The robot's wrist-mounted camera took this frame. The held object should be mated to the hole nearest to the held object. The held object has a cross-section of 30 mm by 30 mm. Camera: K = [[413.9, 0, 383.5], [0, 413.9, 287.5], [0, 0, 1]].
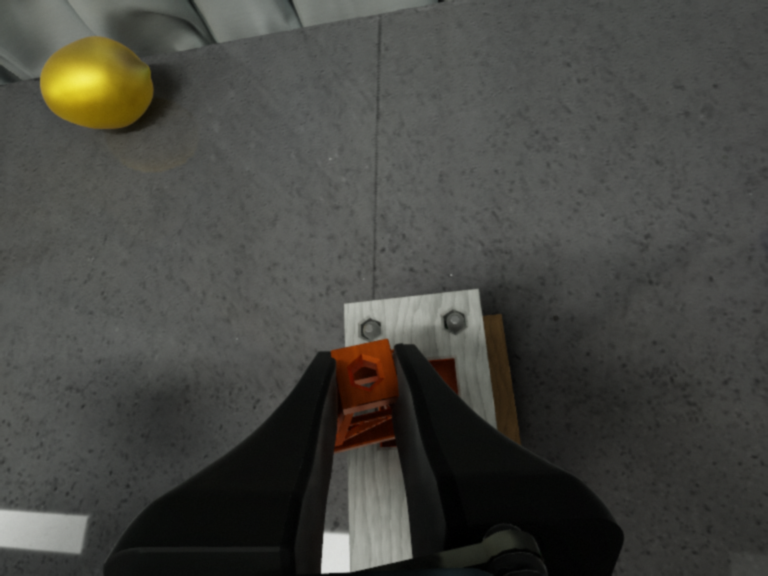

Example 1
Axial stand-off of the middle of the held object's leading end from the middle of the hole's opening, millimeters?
Hard to tell from nearly end-on: probably 0 to 17 mm. A look from the side would settle it.
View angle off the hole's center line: 8 degrees
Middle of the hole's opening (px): [417, 401]
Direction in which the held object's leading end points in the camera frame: [-0.05, 0.45, 0.89]
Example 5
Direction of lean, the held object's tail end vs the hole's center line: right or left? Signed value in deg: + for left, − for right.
-14
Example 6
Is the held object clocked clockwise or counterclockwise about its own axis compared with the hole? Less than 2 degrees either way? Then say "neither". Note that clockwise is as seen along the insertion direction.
Counterclockwise
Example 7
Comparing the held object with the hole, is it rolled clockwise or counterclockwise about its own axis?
Counterclockwise
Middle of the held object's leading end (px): [365, 402]
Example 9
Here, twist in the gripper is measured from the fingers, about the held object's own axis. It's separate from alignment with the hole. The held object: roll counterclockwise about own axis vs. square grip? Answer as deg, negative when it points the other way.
11
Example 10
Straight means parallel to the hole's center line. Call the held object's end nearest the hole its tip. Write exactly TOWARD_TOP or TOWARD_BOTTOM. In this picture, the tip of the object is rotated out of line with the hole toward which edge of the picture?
TOWARD_BOTTOM
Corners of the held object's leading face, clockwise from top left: [317, 371], [394, 354], [414, 434], [331, 454]
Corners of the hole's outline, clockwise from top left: [374, 362], [455, 356], [465, 445], [378, 449]
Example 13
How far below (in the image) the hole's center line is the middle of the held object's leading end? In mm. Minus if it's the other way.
0.2
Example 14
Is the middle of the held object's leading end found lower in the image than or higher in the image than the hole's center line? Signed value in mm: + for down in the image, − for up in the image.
0.2
